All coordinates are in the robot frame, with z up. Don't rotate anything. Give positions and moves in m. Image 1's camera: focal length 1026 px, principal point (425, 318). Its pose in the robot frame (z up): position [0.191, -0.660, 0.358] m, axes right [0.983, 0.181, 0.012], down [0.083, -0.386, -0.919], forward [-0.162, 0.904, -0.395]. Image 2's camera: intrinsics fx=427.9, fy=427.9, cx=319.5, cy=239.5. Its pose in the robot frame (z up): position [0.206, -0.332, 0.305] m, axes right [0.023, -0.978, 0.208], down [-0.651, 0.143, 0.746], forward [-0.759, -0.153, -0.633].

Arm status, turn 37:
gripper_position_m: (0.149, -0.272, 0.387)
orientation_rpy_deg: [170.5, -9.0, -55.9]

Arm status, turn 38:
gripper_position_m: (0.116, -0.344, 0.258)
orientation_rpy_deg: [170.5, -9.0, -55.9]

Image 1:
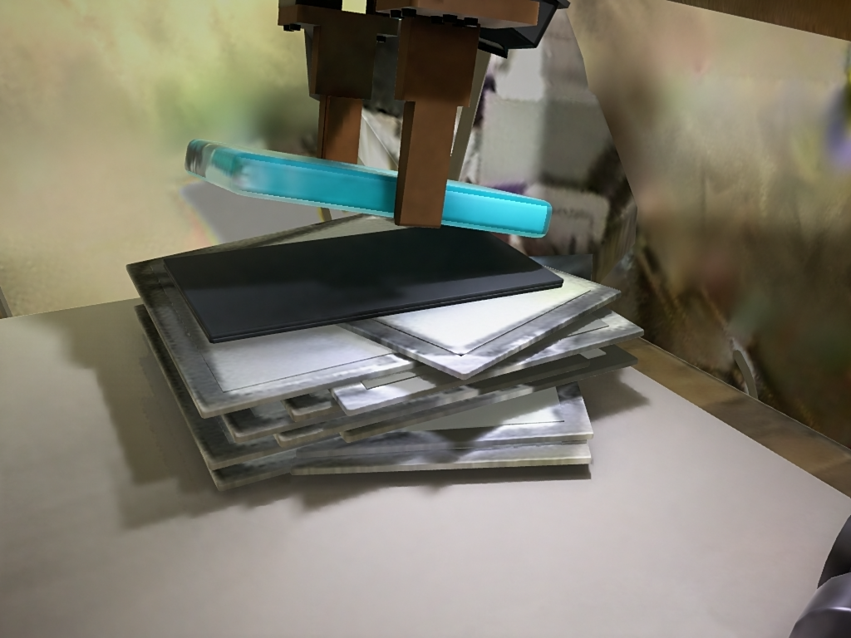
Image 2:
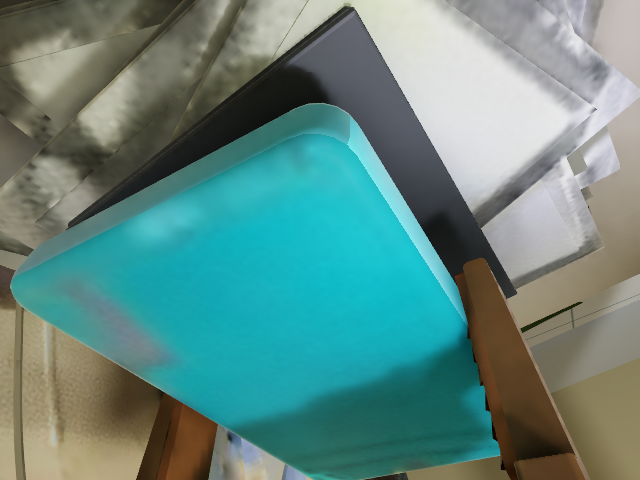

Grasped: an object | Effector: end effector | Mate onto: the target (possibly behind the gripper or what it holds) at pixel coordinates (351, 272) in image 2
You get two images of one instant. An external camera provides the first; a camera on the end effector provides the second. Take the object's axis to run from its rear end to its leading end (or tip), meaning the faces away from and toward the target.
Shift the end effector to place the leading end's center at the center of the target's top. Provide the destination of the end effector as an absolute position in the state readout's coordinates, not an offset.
(0.116, -0.355, 0.241)
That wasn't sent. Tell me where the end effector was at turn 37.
(0.149, -0.272, 0.387)
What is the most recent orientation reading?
[170.5, -9.0, -55.9]
